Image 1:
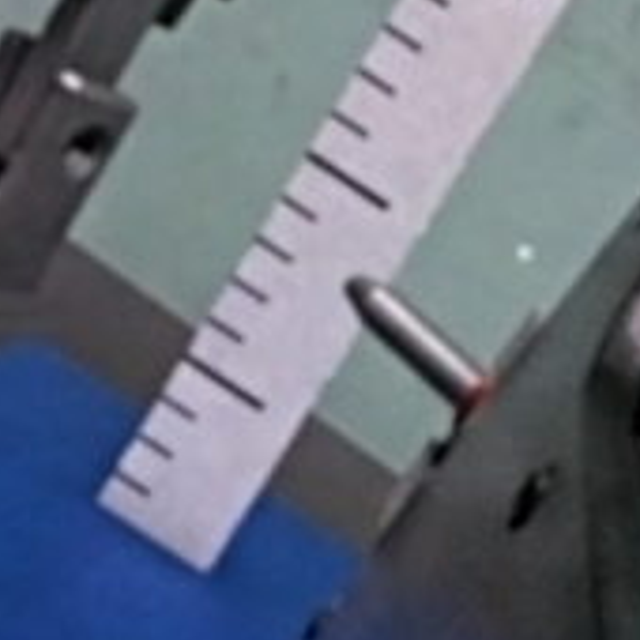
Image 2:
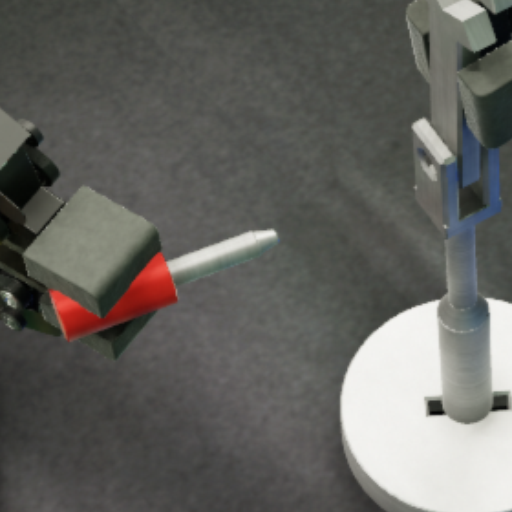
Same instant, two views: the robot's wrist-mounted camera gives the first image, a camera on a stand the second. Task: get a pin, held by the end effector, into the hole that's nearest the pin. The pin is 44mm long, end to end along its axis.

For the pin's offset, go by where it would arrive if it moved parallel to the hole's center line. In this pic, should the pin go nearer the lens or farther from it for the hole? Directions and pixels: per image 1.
Nearer

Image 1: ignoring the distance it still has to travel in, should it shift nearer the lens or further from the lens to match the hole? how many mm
nearer the lens, 1.5 mm

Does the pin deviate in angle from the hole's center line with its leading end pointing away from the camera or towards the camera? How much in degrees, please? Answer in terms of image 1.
8 deg away

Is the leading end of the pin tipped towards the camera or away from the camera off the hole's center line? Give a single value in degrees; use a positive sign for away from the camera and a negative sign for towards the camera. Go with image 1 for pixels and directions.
8
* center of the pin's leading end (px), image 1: [351, 282]
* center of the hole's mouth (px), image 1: [83, 150]
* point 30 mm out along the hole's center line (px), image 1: [272, 307]
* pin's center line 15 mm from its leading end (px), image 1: [443, 366]
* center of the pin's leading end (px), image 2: [277, 235]
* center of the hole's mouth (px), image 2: [427, 164]
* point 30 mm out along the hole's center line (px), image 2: [292, 233]
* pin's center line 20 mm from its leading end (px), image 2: [177, 272]
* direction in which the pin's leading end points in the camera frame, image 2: [0.93, -0.34, 0.12]
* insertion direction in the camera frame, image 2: [0.87, -0.45, 0.21]
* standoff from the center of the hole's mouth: 34.5 mm
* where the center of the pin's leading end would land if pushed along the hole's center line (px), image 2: [434, 155]
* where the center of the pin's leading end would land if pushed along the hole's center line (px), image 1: [131, 104]
